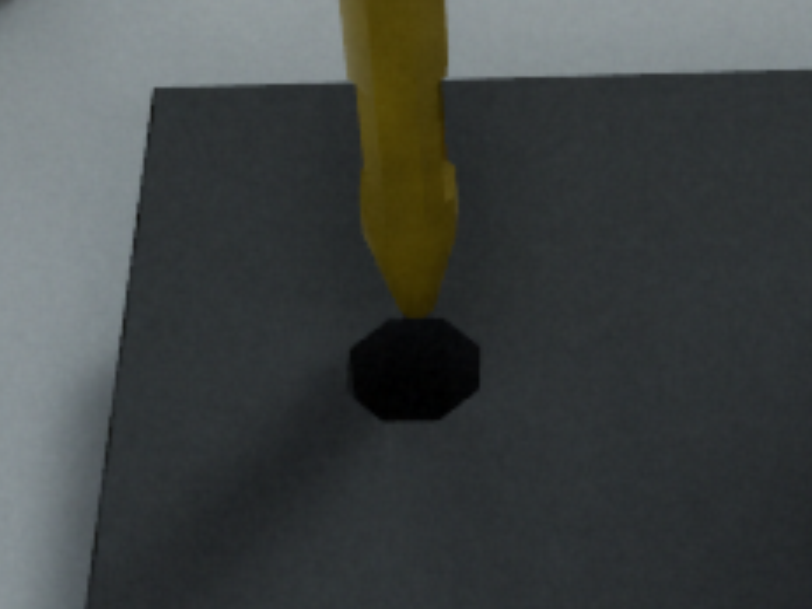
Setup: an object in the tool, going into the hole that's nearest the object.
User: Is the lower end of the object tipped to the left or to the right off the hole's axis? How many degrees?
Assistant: 0 degrees

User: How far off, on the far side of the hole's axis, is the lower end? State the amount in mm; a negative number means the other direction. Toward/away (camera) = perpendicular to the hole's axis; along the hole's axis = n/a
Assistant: 4.6

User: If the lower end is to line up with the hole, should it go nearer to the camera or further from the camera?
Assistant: Nearer
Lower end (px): (417, 306)
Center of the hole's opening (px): (413, 369)
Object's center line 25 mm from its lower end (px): (398, 72)
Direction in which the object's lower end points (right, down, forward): [0.10, 0.50, 0.86]
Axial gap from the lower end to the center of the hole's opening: 1.9 mm
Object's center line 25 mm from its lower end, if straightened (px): (395, 68)
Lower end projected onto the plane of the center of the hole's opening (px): (418, 323)
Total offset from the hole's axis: 4.7 mm
